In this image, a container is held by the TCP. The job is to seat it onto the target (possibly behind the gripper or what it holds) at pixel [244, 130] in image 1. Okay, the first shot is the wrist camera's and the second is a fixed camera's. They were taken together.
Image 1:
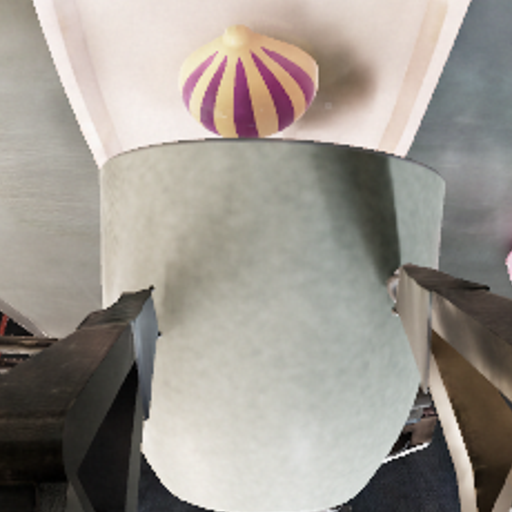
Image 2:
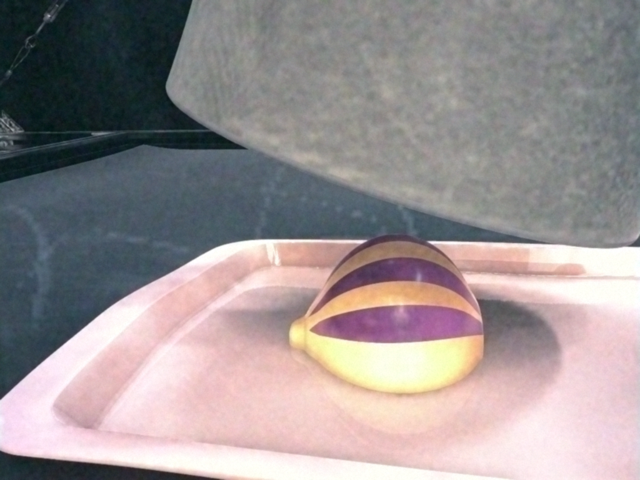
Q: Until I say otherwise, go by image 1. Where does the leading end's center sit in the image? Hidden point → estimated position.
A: (271, 179)

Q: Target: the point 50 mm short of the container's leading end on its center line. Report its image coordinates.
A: (268, 316)

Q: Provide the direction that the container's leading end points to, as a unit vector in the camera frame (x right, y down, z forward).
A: [0.03, -1.00, 0.00]

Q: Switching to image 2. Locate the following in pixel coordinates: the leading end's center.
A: (398, 152)

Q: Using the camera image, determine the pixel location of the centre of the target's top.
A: (396, 240)

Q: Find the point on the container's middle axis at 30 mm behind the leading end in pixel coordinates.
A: (436, 40)

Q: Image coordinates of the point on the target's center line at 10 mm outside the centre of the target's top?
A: (396, 202)

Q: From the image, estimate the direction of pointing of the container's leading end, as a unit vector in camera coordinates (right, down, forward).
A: [-0.29, 0.90, 0.32]

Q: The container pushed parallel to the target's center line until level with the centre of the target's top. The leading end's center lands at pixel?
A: (398, 230)

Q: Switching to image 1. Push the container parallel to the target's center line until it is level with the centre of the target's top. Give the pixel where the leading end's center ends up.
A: (272, 130)

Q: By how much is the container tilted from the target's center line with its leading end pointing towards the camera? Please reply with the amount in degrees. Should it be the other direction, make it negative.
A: 19
